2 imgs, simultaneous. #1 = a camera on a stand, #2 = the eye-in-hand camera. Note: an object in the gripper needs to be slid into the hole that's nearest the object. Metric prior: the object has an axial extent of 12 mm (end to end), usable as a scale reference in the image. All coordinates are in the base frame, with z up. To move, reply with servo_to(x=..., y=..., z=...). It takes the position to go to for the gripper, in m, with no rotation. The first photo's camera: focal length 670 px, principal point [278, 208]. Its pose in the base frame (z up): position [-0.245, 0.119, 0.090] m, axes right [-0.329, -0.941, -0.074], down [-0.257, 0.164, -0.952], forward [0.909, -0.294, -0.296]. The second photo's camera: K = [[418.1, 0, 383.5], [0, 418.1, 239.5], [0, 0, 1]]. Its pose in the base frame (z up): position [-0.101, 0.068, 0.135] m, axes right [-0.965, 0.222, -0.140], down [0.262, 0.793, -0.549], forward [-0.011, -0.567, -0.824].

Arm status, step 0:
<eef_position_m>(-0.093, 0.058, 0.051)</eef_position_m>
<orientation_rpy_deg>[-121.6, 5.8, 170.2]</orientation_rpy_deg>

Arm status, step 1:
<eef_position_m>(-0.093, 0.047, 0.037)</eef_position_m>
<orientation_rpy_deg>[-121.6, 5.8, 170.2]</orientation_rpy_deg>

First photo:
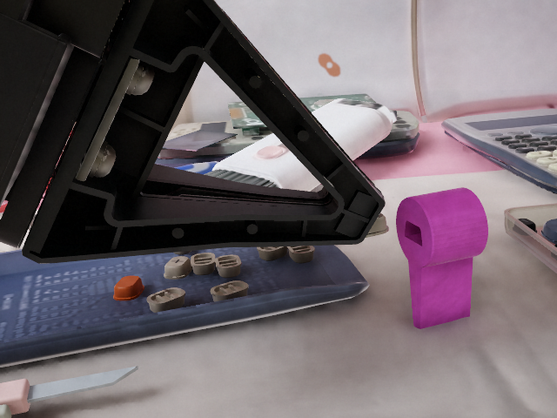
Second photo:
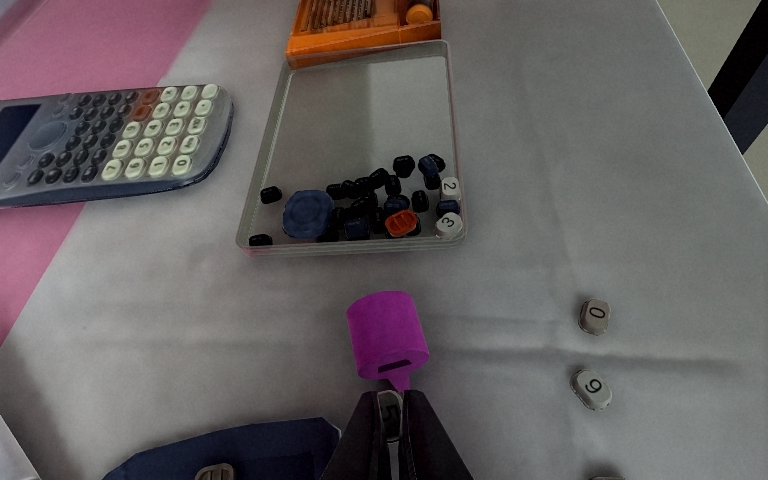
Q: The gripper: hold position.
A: servo_to(x=-0.093, y=0.047, z=0.037)
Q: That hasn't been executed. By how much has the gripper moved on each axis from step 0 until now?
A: (0.000, -0.011, -0.014)
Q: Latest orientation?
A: [-121.6, 5.8, 170.2]
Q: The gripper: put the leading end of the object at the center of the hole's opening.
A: servo_to(x=-0.097, y=0.041, z=0.033)
